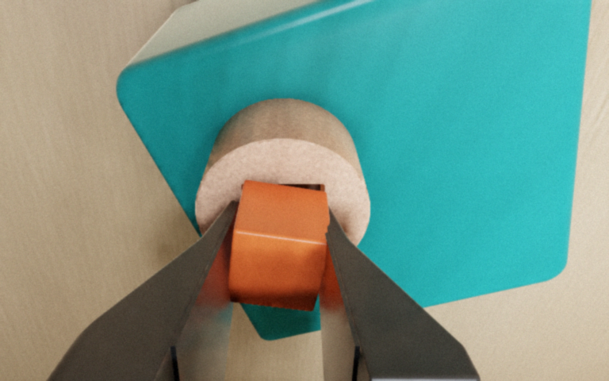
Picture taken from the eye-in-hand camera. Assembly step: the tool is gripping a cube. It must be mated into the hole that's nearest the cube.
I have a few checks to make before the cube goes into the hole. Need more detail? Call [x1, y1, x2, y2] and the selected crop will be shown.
[180, 100, 380, 300]
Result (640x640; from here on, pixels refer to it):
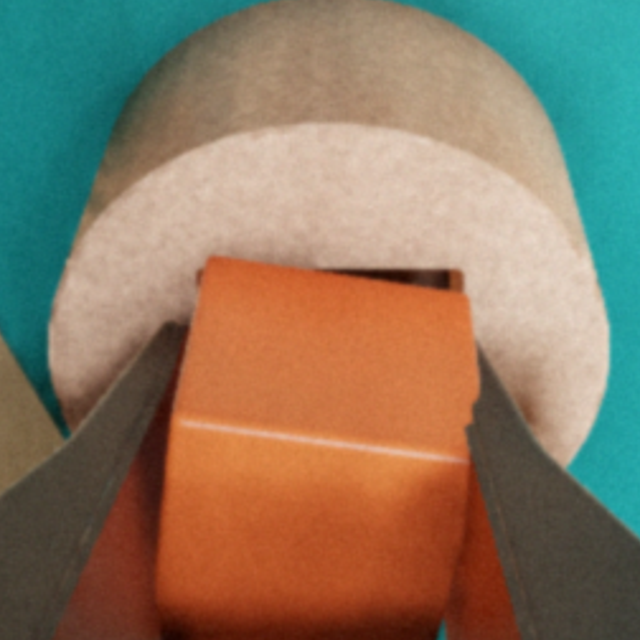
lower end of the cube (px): (319, 379)
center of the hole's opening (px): (331, 376)
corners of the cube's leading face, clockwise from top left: (207, 250), (471, 290), (419, 493), (180, 460)
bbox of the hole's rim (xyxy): [195, 267, 465, 473]
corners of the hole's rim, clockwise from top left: (195, 267), (465, 269), (452, 472), (211, 473)
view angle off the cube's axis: 36°
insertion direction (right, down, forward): [-0.03, -0.56, 0.83]
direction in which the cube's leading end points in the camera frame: [-0.01, -0.53, 0.85]
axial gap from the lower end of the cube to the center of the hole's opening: 2.5 mm
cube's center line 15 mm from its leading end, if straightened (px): (316, 466)
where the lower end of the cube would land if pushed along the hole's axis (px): (320, 366)

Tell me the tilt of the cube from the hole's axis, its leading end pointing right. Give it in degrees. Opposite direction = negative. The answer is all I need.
1

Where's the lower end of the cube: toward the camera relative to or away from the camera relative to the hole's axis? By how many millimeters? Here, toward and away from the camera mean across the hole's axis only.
1.5 mm toward

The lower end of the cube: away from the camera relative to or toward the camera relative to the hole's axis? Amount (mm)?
1.5 mm toward

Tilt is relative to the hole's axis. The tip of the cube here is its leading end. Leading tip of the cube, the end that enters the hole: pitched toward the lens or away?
Away

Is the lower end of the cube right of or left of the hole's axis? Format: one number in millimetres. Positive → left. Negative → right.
1.3

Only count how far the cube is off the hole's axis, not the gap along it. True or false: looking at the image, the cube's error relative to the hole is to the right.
False

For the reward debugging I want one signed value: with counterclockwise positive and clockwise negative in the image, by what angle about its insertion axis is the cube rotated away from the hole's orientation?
-9°

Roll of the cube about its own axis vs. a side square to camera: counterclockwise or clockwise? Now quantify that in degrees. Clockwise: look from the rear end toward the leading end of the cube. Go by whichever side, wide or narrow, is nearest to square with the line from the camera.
6° clockwise
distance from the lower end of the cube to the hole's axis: 2.0 mm
